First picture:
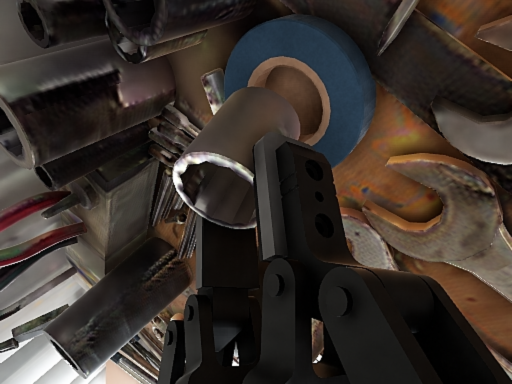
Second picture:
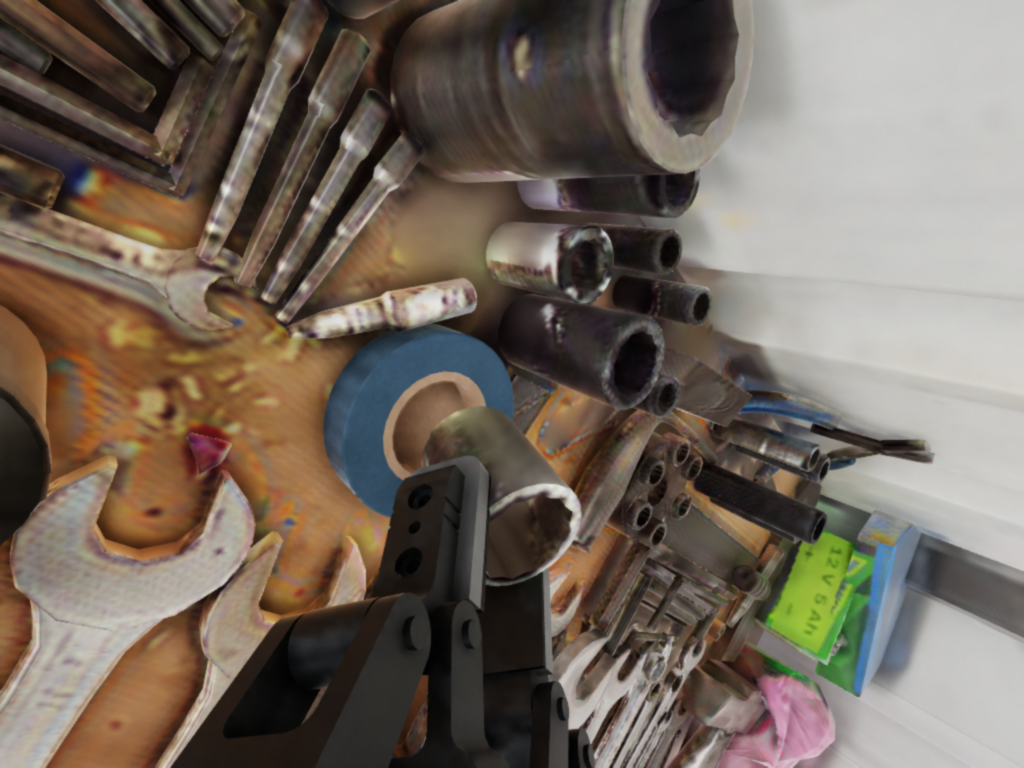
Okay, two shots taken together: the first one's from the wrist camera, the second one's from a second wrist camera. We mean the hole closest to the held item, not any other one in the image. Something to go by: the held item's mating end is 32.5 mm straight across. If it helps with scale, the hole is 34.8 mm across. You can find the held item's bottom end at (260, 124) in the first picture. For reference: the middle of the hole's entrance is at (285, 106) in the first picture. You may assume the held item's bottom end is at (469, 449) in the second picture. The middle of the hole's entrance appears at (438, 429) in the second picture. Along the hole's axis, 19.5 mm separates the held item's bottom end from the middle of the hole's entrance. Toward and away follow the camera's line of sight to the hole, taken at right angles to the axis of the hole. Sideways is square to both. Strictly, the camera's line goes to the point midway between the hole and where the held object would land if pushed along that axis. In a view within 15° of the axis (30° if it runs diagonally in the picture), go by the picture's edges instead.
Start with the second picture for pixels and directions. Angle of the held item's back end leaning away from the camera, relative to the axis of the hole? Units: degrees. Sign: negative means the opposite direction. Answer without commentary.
-4
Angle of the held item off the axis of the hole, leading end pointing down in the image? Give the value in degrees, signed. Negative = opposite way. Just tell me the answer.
-17
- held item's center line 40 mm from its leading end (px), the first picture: (220, 194)
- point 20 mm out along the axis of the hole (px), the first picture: (260, 123)
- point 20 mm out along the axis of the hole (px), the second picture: (472, 451)
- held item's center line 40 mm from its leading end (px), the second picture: (525, 537)
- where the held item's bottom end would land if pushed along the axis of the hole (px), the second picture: (437, 429)
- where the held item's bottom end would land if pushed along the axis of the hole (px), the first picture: (284, 107)
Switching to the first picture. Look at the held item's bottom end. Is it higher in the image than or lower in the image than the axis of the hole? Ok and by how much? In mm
lower, 0.3 mm
